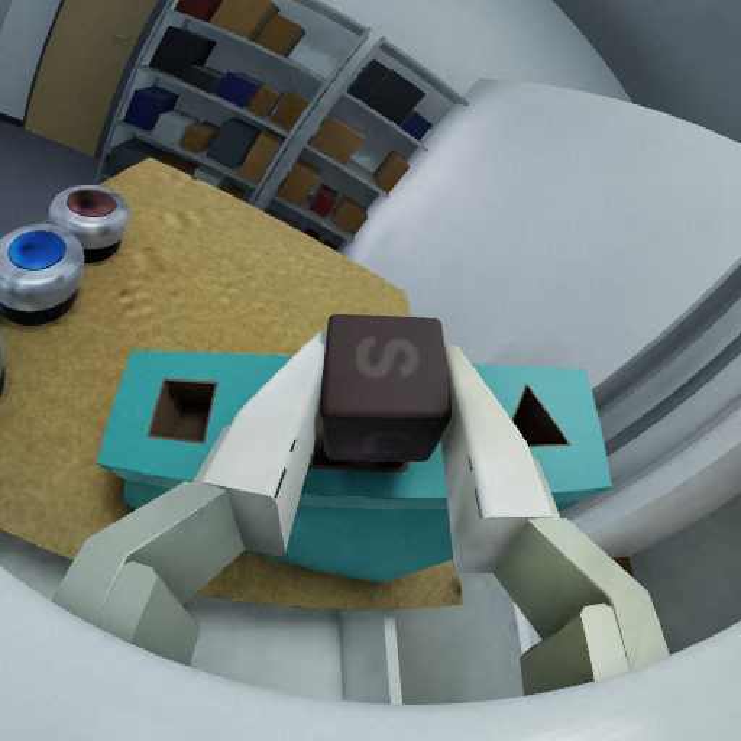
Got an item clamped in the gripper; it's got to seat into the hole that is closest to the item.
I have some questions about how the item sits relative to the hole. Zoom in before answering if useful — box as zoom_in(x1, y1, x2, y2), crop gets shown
zoom_in(250, 330, 470, 550)
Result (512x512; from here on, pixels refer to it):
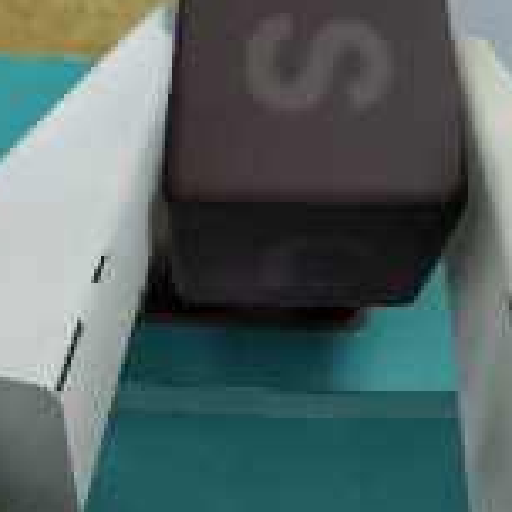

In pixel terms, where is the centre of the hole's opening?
(247, 211)

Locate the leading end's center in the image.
(297, 201)

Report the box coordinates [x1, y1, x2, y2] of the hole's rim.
[126, 110, 358, 321]

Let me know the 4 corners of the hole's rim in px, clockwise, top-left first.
(148, 110), (356, 119), (358, 321), (126, 311)

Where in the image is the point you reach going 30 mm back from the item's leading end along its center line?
(317, 77)

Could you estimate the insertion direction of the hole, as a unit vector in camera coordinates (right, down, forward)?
[-0.04, 0.51, 0.86]

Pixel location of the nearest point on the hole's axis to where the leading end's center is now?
(247, 179)

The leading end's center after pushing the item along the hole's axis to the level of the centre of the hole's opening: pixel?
(293, 231)

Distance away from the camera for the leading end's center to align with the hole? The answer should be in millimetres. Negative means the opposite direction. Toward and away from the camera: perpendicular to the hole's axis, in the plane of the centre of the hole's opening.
3

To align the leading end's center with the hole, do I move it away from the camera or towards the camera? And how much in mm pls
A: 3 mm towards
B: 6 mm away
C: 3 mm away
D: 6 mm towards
C

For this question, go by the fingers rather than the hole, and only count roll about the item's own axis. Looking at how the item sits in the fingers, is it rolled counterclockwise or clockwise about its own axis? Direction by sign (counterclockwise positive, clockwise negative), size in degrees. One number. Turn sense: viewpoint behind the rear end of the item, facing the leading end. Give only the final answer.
5

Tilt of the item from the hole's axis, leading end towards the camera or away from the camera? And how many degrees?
towards, 3°

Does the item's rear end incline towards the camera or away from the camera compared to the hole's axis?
away

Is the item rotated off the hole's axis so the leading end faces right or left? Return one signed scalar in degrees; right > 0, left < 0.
-1

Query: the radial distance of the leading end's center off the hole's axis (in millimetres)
8 mm
